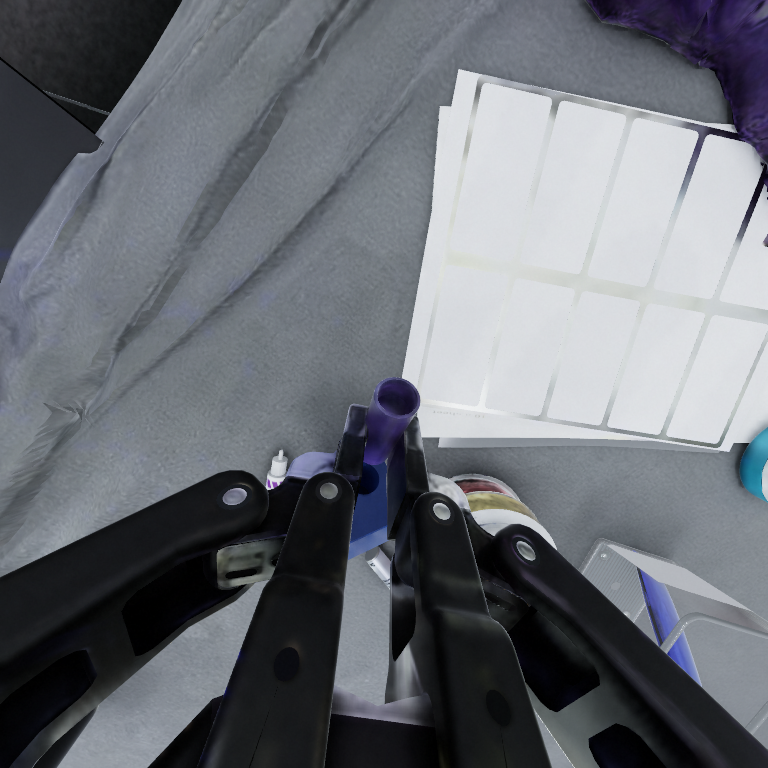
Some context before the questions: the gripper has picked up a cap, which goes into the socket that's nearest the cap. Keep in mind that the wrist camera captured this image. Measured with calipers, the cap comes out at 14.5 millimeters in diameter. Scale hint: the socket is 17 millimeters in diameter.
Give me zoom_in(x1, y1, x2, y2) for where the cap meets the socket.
zoom_in(270, 300, 480, 510)
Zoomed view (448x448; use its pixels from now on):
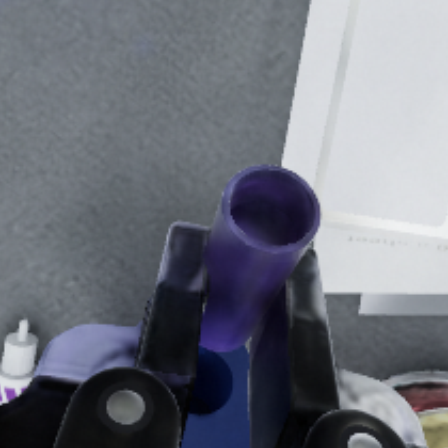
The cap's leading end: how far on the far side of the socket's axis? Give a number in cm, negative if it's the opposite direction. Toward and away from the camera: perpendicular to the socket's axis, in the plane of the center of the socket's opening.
-0.21
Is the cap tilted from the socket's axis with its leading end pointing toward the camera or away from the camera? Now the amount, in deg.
away, 11°
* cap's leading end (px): (220, 316)
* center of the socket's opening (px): (198, 380)
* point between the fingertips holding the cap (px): (234, 281)
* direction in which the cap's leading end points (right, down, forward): [-0.19, 0.53, 0.83]
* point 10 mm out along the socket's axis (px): (205, 361)
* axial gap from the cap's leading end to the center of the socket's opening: 3.31 cm
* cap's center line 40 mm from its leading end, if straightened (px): (266, 180)
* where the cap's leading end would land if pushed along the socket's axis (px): (196, 387)
